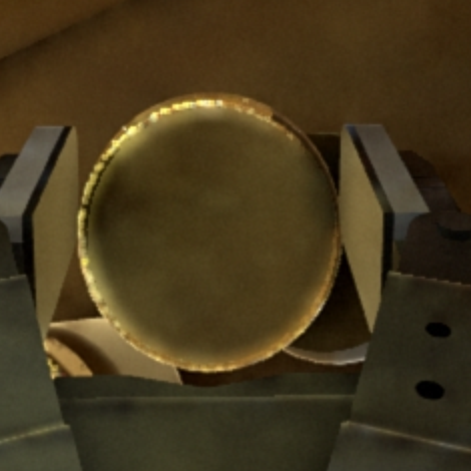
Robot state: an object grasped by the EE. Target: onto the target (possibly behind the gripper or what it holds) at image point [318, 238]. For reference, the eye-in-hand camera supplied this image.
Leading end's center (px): (210, 223)
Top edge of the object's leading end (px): (211, 92)
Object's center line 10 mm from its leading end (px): (210, 231)
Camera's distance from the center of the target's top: 18.6 cm
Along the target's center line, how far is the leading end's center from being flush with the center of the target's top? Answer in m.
Hard to tell from nearly end-on: about 0.0060 to 0.0250 m. A look from the side would help.
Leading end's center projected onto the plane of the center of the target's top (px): (225, 227)
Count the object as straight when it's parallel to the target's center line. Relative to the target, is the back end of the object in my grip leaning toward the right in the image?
Yes
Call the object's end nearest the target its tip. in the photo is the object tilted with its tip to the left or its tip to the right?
left
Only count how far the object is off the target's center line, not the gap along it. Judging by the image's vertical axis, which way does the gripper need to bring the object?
Down
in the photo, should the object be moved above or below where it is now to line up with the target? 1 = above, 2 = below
2
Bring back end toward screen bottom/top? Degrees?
Toward screen top, 12.3°
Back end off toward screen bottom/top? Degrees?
Toward screen bottom, 12.3°
